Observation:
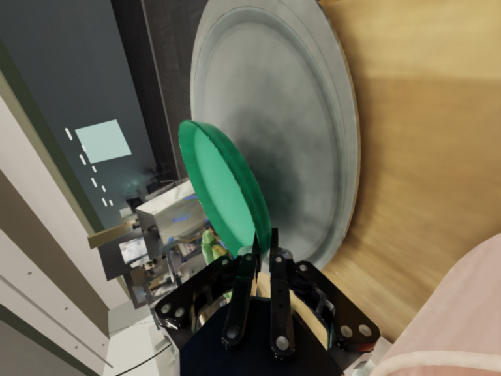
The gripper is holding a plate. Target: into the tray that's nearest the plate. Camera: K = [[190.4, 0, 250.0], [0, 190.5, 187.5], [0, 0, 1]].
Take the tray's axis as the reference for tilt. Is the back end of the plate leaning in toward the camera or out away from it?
away
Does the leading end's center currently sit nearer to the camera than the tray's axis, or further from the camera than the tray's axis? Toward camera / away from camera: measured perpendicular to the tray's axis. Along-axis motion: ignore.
Nearer
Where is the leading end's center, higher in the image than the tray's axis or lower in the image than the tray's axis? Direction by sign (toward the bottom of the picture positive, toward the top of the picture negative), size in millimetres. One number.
26.7
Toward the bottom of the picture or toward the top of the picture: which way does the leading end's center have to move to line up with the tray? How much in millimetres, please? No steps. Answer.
Up, 26.7 mm
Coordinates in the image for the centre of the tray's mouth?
[237, 167]
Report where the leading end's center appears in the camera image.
[228, 191]
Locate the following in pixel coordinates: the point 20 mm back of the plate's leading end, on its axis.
[214, 198]
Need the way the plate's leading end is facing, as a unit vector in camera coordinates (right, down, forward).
[0.81, -0.41, 0.42]
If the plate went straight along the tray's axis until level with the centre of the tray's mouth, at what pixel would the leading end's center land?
[248, 185]
